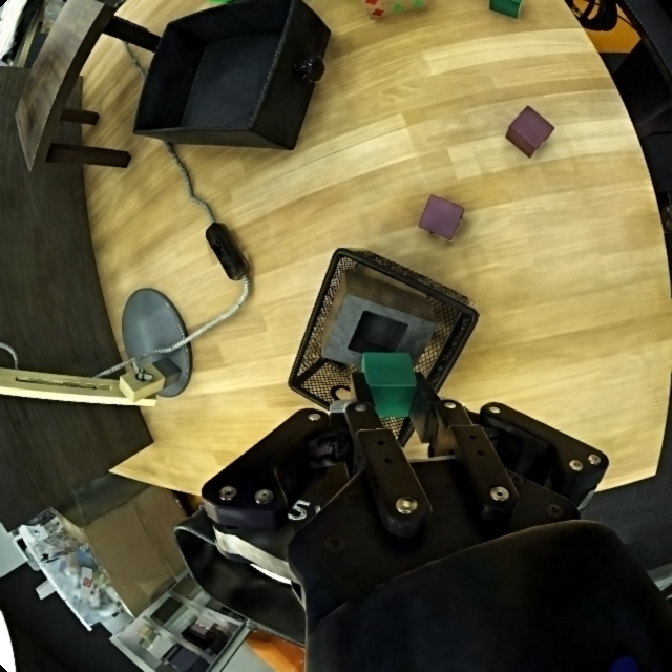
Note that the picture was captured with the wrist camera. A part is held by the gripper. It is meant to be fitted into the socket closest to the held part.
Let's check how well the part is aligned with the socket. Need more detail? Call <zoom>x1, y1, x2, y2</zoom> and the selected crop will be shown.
<zoom>310, 250, 490, 430</zoom>
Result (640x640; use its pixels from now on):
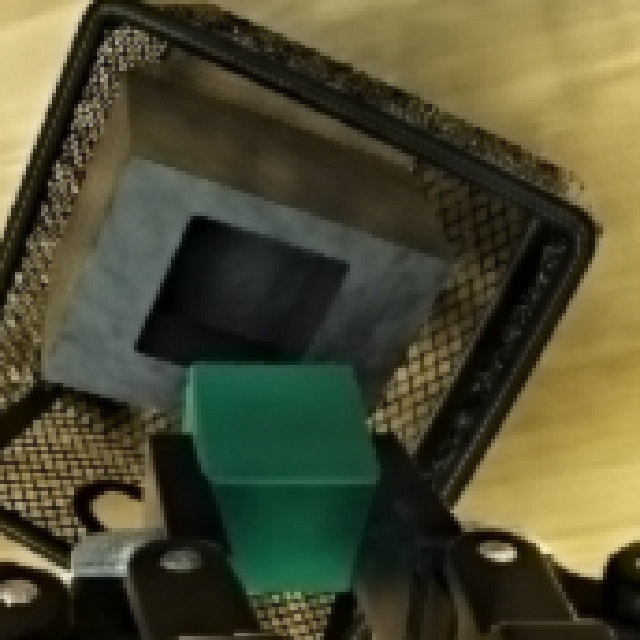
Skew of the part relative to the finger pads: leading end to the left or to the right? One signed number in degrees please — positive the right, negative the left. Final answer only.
0
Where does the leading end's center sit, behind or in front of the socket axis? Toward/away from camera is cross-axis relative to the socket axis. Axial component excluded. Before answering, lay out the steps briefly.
Leading end at (261, 420), socket at (240, 308)
Gap along the axis ≈ 11.0 mm
Pushed straight in, it lands at (254, 380)
Its miss has a component of 72.7 px away from the viewer
Scale that way ≈ 5.03 px/mm
Offset = 72.7 / 5.03 = 14.5 mm
Final answer: Behind
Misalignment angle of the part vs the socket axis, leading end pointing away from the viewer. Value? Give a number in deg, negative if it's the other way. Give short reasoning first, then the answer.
If it were straight, the part would be seen about 39° from end-on
It's seen about 44° from end-on
Its back end leans 44 - 39 = 5° away from the viewer, so its leading end points toward the viewer
Final answer: -5
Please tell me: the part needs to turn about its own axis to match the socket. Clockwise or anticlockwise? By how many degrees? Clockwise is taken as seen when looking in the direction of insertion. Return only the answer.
17° clockwise
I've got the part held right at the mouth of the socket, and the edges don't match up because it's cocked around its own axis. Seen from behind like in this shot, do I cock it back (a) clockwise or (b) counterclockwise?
a
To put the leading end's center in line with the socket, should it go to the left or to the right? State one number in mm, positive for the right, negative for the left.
-0.2
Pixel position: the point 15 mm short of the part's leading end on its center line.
(274, 489)
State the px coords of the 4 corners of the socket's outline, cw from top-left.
(192, 212), (352, 264), (283, 395), (131, 351)
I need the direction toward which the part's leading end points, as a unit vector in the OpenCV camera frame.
[-0.01, -0.61, 0.79]
